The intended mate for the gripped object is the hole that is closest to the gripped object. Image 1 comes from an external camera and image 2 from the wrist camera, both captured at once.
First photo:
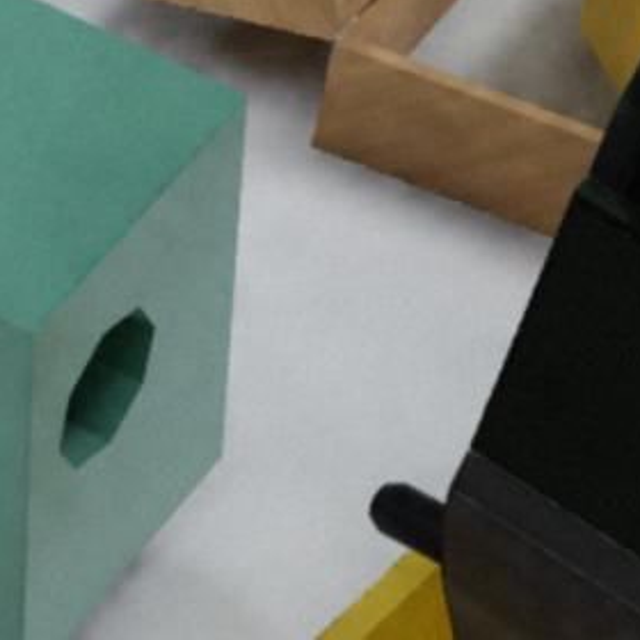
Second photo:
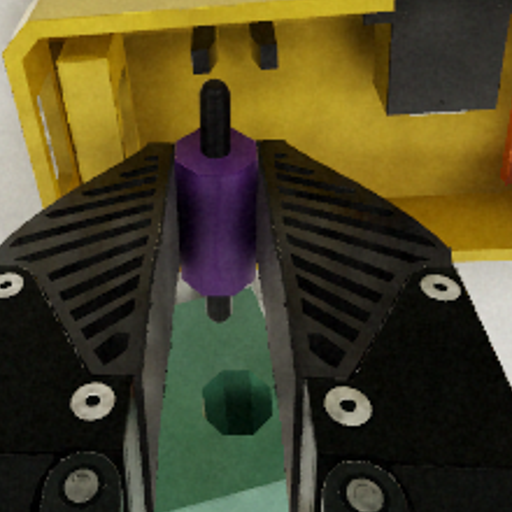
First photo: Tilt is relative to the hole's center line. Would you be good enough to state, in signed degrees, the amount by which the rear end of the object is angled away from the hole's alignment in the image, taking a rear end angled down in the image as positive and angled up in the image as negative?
+2°
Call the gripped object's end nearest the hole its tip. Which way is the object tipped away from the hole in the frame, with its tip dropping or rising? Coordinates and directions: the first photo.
rising
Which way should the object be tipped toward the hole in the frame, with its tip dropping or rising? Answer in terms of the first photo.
dropping
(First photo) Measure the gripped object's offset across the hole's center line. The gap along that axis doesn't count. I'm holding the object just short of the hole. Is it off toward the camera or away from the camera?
It's off away from the camera.
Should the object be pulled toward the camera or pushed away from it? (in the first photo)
pulled
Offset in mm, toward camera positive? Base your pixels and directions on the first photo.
-2 mm
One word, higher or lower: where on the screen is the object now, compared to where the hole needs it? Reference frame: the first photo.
higher
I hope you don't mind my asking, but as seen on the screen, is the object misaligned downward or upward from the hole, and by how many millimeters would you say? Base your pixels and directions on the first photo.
Upward, 2 mm
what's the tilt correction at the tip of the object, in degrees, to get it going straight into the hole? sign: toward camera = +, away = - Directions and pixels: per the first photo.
+2°
